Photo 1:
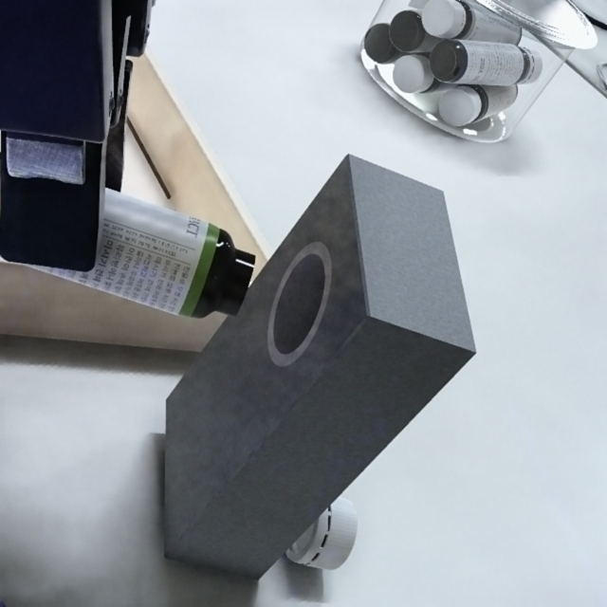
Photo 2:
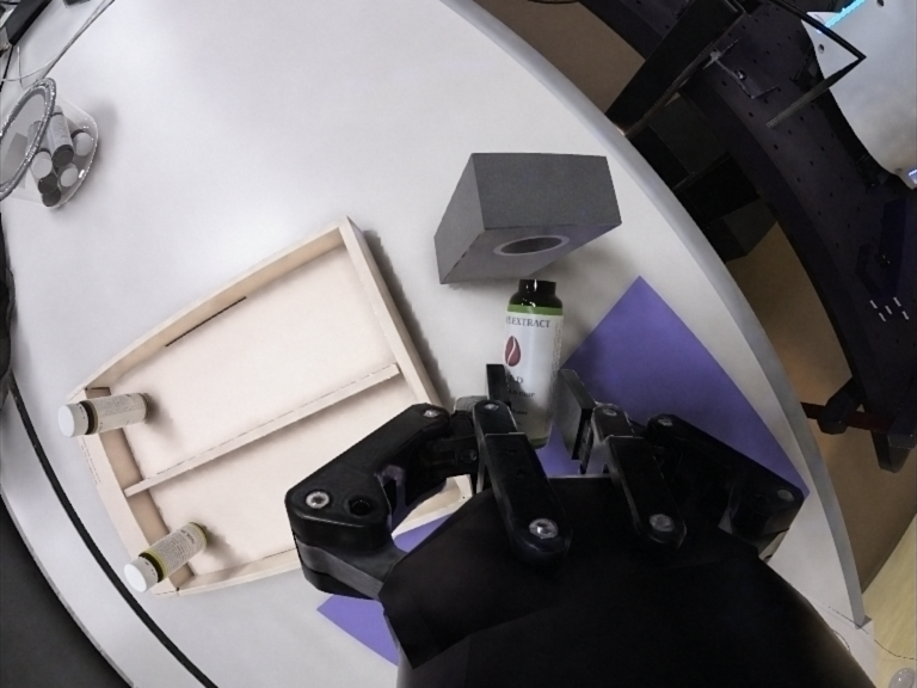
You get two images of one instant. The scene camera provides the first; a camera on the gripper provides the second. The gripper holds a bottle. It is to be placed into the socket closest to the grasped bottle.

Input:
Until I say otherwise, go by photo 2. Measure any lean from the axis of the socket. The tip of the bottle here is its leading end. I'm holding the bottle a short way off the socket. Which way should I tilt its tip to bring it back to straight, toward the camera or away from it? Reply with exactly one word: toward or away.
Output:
away
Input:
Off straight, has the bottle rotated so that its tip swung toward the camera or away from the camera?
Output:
Toward the camera
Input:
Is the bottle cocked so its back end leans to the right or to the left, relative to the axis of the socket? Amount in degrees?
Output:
13 degrees left
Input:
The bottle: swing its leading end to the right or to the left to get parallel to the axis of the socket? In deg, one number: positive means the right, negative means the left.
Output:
-13
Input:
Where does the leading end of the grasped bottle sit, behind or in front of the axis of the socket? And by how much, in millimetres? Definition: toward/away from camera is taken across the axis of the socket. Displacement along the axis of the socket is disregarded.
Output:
0.1 mm behind
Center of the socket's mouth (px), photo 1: (298, 303)
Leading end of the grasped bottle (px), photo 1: (244, 286)
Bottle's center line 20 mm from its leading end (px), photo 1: (166, 259)
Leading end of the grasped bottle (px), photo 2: (537, 281)
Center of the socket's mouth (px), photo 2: (531, 246)
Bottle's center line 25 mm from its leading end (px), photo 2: (532, 340)
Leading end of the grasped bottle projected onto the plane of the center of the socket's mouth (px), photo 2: (531, 246)
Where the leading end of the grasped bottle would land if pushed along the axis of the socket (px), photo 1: (298, 304)
